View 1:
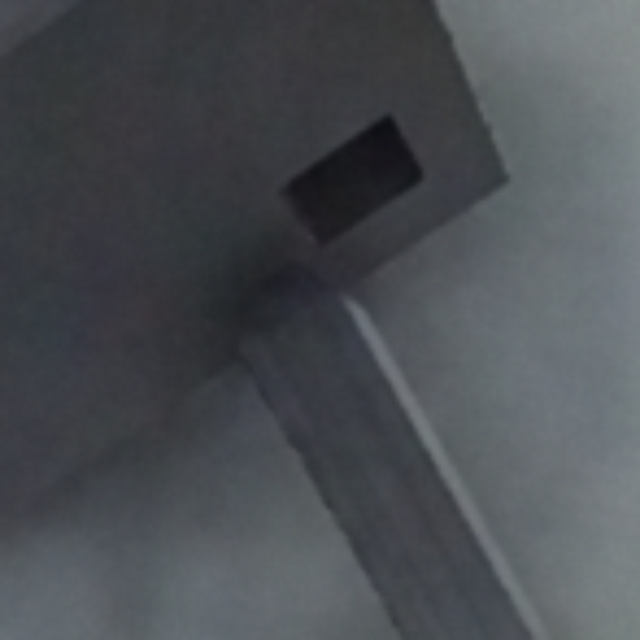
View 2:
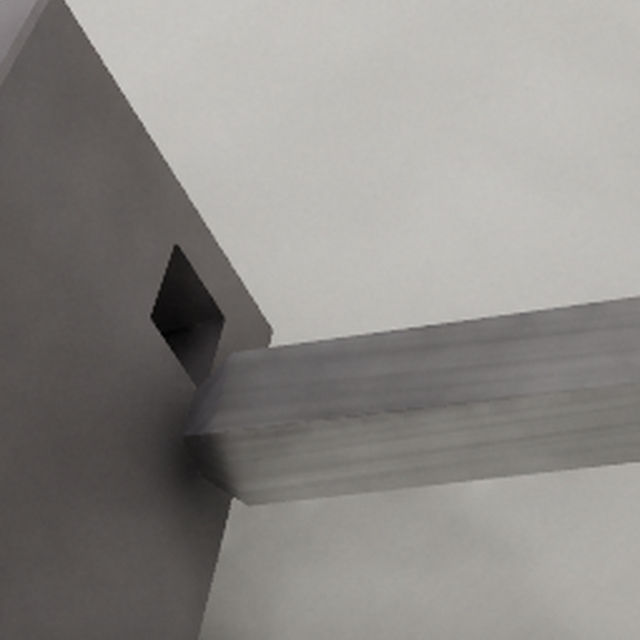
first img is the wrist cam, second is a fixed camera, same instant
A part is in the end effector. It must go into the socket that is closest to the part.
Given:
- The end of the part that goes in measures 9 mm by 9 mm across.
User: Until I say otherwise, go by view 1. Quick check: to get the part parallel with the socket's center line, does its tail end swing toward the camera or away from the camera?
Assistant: toward

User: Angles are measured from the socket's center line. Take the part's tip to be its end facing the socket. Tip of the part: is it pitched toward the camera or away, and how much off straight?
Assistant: Toward, 8°

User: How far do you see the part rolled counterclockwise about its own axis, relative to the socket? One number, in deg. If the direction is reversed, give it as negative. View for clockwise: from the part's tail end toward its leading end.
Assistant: +3

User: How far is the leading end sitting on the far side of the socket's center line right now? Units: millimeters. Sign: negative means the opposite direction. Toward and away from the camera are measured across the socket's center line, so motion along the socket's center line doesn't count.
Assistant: +5.4

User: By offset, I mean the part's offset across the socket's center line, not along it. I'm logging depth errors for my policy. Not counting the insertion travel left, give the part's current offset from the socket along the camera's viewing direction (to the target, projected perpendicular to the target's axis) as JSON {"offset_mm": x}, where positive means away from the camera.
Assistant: {"offset_mm": 5.4}
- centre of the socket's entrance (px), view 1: (353, 184)
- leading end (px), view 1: (276, 284)
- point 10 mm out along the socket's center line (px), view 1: (421, 304)
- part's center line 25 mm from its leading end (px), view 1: (443, 576)
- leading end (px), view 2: (196, 433)
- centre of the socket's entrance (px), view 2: (189, 318)
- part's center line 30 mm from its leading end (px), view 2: (547, 389)
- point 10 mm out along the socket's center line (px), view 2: (291, 289)
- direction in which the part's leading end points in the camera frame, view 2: [-0.95, 0.19, 0.23]
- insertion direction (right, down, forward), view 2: [-0.91, 0.32, 0.28]
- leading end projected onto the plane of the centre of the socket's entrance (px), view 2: (191, 435)
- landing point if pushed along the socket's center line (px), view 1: (273, 279)

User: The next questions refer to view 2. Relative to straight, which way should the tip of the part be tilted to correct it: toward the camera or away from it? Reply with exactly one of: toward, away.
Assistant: away
